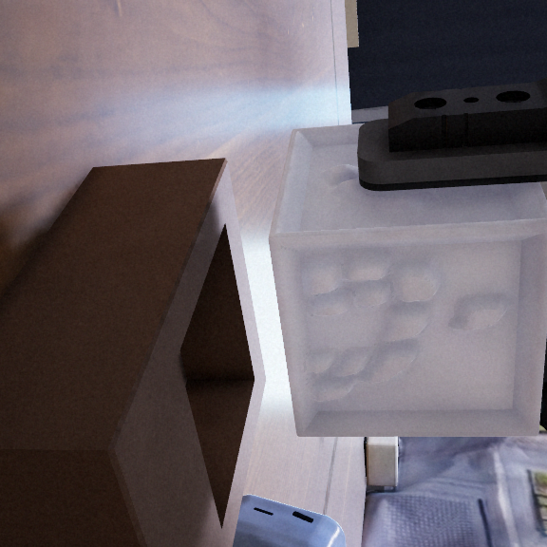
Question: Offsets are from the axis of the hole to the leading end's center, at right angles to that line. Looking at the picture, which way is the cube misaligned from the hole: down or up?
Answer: Up

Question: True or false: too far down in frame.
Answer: False

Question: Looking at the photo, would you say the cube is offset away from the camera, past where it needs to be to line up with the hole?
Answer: No
